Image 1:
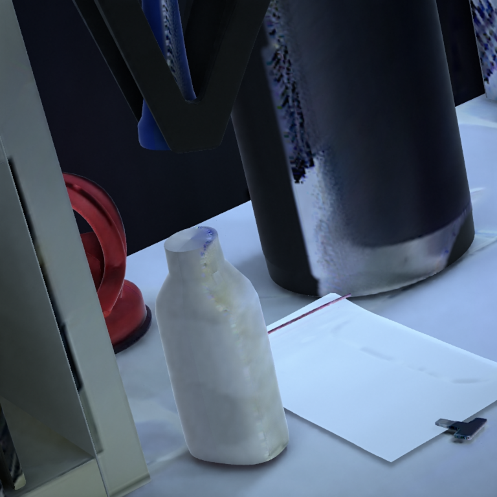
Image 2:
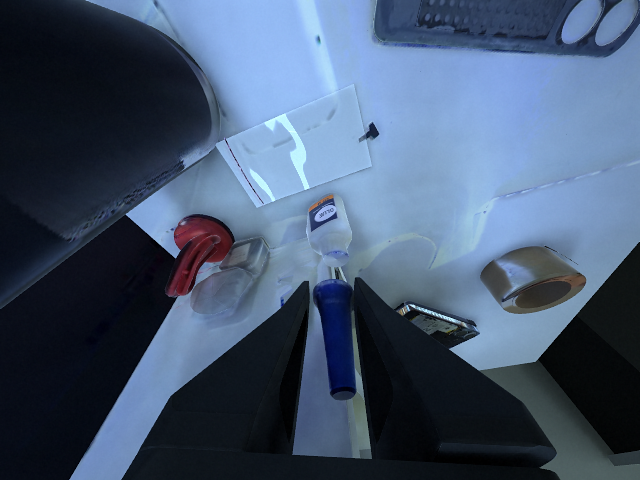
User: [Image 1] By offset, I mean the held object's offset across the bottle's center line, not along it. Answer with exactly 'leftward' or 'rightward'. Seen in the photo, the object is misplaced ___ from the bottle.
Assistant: rightward
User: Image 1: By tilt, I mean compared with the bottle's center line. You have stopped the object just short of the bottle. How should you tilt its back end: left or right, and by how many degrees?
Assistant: Left, 6°
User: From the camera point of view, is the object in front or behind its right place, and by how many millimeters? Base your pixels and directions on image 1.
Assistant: Behind, 5.6 mm
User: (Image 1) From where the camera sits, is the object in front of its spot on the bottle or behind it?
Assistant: behind
